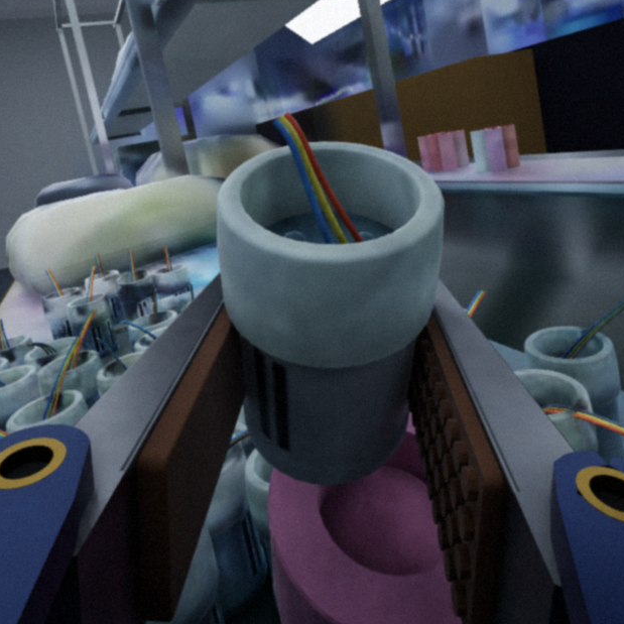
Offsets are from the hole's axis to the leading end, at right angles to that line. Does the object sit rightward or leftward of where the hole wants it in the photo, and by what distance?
Leftward, 15.1 mm
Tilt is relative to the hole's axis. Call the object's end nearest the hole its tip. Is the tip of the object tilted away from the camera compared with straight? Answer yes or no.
yes
